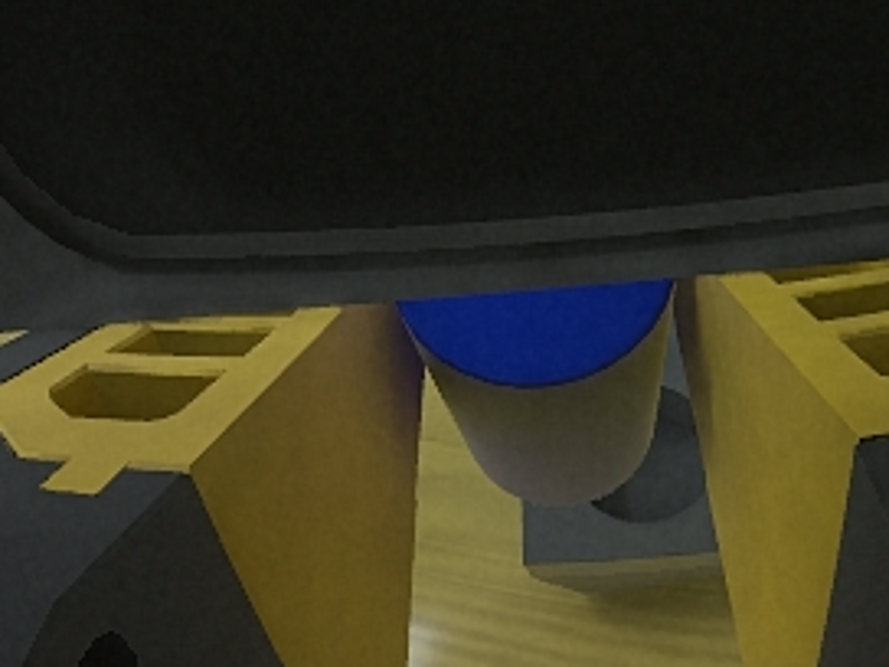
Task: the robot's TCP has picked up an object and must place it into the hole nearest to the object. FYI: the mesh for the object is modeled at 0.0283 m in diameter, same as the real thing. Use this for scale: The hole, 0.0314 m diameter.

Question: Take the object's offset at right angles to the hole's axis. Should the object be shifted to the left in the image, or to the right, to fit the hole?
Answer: It should be shifted to the right.

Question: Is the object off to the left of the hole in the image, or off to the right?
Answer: It's off to the left.

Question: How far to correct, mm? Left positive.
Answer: -14.1 mm

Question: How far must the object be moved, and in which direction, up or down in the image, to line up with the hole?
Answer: 9.8 mm up

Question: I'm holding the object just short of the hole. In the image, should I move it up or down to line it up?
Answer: up
